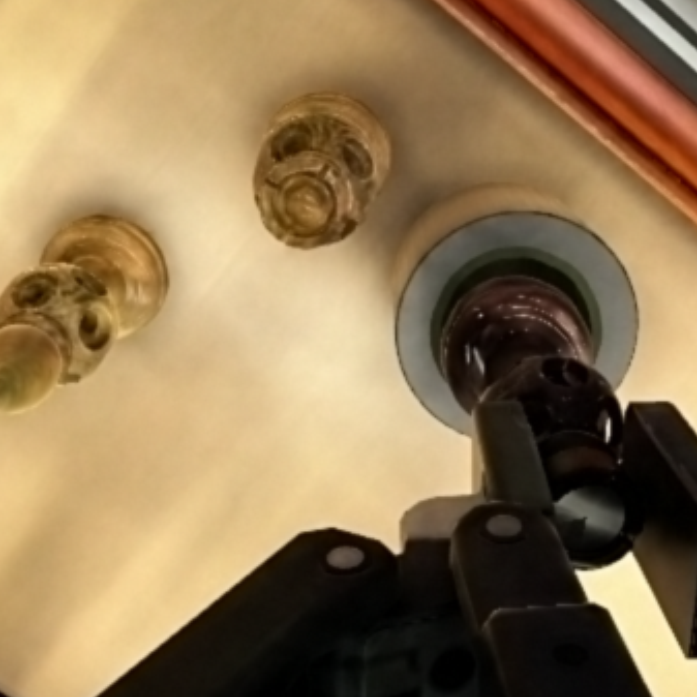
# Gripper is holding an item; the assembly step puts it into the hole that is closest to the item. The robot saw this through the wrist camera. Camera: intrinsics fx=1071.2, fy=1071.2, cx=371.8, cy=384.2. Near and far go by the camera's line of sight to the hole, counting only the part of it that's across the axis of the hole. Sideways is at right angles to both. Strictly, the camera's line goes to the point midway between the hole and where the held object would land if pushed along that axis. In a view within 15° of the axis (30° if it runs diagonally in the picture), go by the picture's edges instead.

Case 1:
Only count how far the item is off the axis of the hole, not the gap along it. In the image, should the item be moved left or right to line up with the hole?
Right

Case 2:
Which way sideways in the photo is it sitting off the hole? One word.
left
